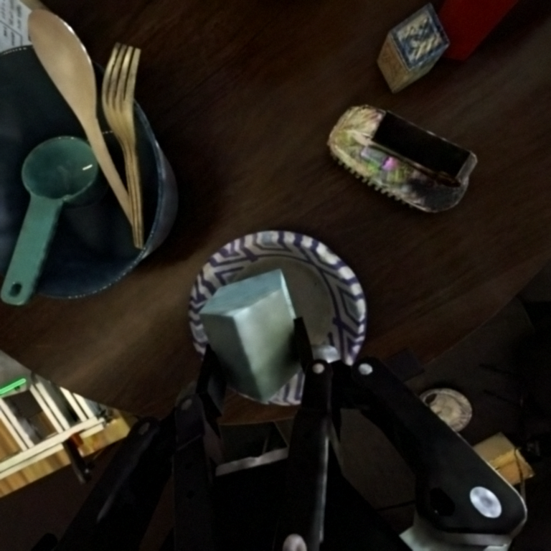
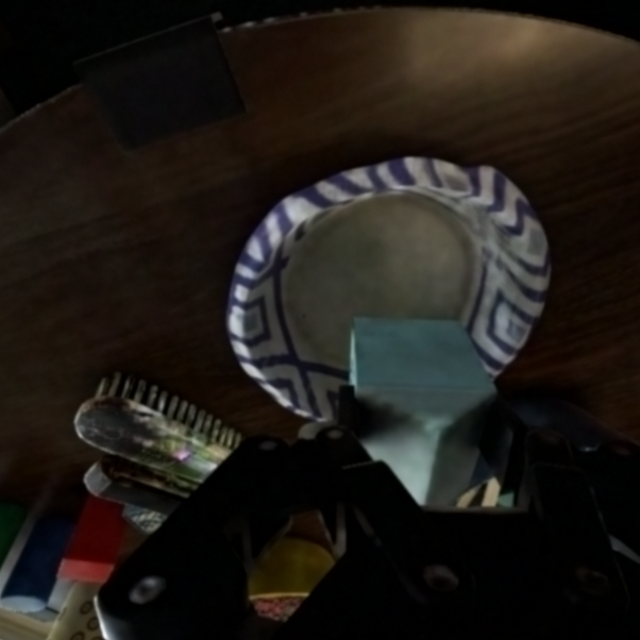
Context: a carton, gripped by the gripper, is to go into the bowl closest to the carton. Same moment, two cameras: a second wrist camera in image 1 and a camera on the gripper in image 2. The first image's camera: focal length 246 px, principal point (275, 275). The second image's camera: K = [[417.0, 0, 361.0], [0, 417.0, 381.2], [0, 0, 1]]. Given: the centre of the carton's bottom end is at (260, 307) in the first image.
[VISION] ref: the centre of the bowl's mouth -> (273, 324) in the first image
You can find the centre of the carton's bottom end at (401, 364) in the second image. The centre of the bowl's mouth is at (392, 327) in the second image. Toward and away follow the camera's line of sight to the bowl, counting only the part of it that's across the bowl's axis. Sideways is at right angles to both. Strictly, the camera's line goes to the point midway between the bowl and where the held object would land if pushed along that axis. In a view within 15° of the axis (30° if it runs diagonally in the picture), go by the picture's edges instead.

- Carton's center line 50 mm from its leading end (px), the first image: (254, 337)
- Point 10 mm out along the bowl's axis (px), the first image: (271, 328)
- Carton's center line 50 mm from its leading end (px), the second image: (415, 434)
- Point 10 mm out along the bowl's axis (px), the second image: (396, 340)
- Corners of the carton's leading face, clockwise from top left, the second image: (351, 316), (460, 318), (443, 404), (349, 404)
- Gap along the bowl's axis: 6.1 mm
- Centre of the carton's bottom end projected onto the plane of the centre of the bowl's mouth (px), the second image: (398, 356)
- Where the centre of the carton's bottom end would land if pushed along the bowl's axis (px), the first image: (261, 305)

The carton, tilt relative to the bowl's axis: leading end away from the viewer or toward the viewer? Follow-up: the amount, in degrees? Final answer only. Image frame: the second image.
Away, 8.0 deg

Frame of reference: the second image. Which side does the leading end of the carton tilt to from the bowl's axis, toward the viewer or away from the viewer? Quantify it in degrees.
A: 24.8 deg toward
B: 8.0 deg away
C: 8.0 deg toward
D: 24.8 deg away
B

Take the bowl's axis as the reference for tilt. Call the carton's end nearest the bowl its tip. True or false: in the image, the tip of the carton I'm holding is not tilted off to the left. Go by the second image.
True

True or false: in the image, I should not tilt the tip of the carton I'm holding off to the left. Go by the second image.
False

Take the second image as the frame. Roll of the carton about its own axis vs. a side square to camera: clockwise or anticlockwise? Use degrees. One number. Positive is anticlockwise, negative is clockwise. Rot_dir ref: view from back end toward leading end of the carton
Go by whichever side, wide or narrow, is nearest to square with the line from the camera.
-15.3

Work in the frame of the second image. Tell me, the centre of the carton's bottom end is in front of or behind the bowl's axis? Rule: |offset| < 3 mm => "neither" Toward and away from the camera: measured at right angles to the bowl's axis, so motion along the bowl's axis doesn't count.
Behind

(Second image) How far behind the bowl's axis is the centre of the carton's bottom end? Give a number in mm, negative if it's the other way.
18.5
